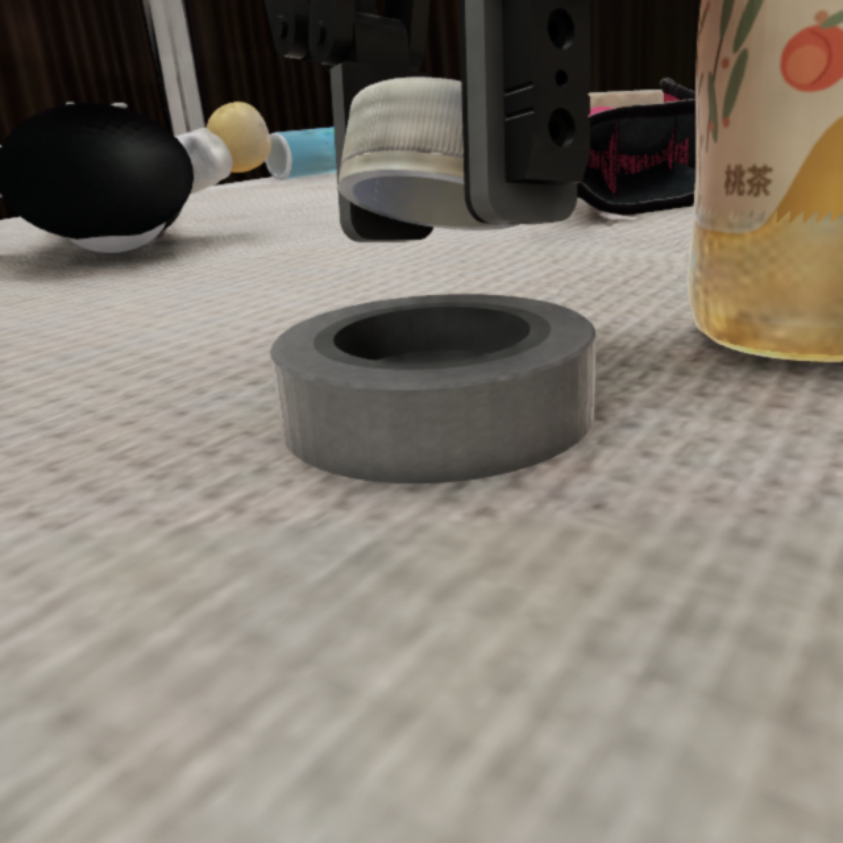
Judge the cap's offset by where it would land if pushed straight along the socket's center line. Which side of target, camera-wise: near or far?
Far.
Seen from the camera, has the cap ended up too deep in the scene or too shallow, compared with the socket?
Too deep
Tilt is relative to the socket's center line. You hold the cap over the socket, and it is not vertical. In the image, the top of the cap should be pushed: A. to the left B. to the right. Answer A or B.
A
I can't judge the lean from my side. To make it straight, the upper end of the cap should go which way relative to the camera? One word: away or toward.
toward
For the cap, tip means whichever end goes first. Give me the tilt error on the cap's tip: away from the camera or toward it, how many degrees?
Toward the camera, 22°
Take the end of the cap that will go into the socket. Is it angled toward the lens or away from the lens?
Toward the lens
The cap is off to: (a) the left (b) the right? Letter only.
b
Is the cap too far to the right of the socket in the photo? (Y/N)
Y
